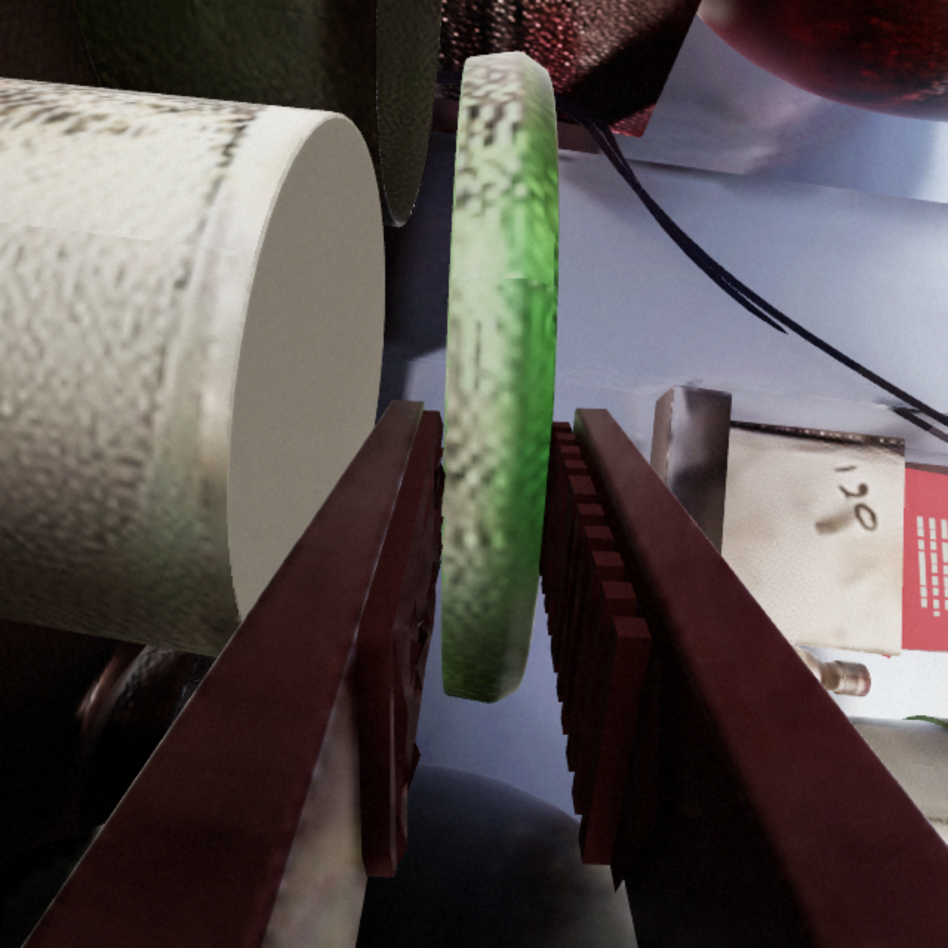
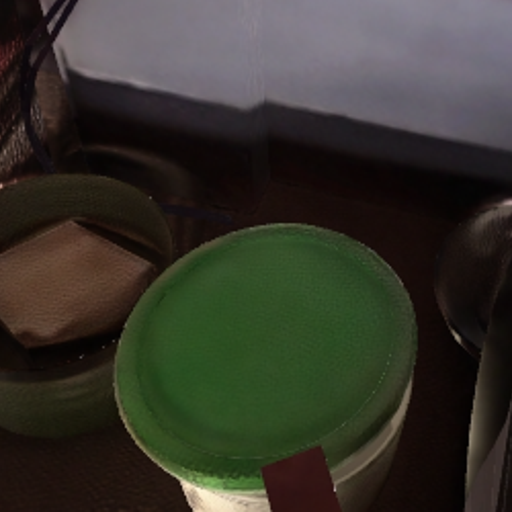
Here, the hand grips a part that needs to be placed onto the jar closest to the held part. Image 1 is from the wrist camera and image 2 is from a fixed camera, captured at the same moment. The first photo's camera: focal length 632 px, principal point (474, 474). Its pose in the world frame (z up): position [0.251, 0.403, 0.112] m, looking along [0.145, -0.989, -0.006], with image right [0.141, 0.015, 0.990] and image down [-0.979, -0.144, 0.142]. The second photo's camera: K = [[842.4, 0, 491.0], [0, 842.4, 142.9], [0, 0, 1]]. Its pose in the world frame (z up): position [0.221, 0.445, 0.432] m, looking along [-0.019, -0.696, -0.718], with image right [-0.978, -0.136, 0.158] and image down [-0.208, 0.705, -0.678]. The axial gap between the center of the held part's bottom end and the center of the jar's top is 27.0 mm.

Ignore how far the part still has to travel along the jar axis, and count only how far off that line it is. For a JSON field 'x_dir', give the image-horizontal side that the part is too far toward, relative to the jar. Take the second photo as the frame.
left

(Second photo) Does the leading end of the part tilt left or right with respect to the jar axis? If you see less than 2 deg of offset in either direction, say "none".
Right

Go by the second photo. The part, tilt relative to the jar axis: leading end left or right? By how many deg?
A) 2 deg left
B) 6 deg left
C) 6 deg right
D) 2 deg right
C

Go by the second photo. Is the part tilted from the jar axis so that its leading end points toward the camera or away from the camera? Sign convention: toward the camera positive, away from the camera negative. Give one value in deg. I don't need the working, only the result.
+2

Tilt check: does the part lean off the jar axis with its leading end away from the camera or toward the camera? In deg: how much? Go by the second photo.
Toward, 2 deg

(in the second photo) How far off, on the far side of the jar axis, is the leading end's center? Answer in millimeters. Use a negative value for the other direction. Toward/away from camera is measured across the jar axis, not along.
-4
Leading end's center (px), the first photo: (458, 395)
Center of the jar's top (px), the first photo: (333, 403)
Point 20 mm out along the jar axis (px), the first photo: (424, 416)
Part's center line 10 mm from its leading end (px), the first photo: (505, 397)
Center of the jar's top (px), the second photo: (287, 372)
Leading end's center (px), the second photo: (272, 352)
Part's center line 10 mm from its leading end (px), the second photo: (269, 340)
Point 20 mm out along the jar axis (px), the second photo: (287, 350)
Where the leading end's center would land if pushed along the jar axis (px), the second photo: (274, 383)
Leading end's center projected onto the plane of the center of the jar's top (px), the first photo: (331, 377)

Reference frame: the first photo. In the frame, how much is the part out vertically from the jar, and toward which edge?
5 mm, toward the top edge

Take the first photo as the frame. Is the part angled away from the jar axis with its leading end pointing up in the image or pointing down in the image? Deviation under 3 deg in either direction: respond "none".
Down

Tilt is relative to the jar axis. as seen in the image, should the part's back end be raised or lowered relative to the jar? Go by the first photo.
it should be lowered.
